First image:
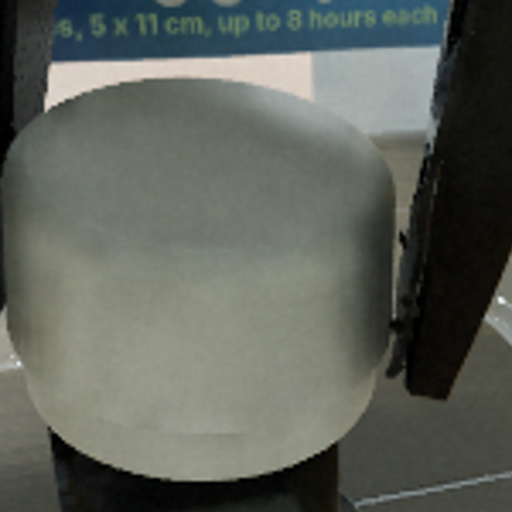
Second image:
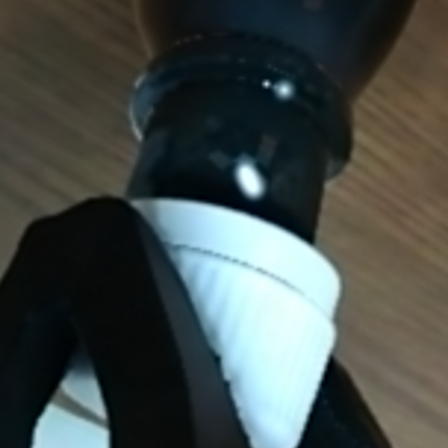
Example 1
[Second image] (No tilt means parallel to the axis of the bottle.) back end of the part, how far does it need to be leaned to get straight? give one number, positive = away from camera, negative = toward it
-10°

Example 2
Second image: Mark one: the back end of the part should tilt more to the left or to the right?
right

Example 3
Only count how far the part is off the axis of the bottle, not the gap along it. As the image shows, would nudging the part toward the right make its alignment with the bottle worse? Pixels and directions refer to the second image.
Yes

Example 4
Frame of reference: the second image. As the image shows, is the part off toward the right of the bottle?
Yes
